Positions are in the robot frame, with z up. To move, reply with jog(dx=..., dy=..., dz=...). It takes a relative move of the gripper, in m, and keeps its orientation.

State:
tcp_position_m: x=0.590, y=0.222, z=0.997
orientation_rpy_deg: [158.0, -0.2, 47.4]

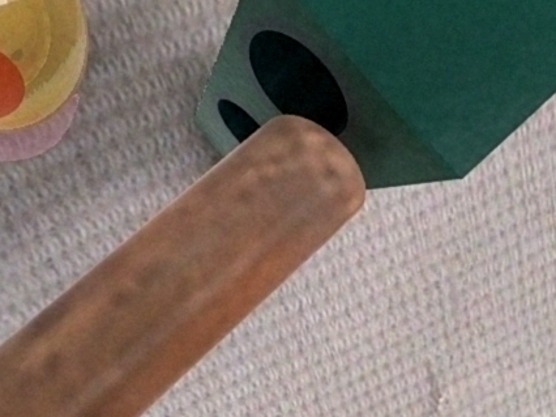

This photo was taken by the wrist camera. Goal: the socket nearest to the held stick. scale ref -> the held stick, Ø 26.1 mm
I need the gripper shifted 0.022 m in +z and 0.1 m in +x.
jog(dx=0.100, dy=0.000, dz=0.022)
